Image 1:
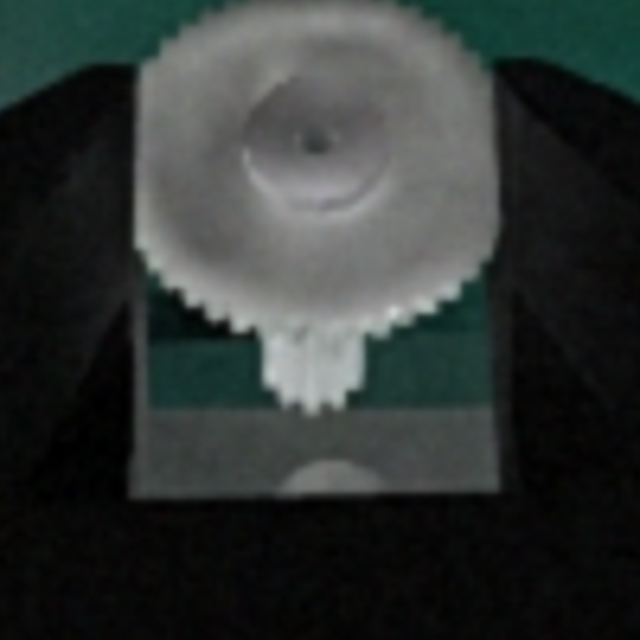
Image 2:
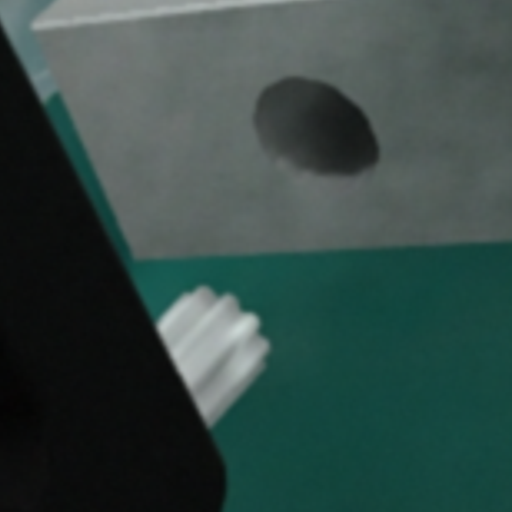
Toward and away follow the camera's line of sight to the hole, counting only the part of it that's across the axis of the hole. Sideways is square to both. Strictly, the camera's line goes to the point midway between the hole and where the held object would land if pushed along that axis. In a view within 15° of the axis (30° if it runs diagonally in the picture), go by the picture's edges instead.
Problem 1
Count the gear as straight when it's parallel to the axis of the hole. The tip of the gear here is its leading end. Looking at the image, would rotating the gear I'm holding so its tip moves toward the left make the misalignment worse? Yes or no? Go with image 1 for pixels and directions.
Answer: Yes

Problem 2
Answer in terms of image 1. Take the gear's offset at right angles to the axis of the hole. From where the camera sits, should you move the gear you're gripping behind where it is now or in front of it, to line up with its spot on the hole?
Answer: In front

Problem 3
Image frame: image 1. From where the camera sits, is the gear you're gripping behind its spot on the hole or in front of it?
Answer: Behind
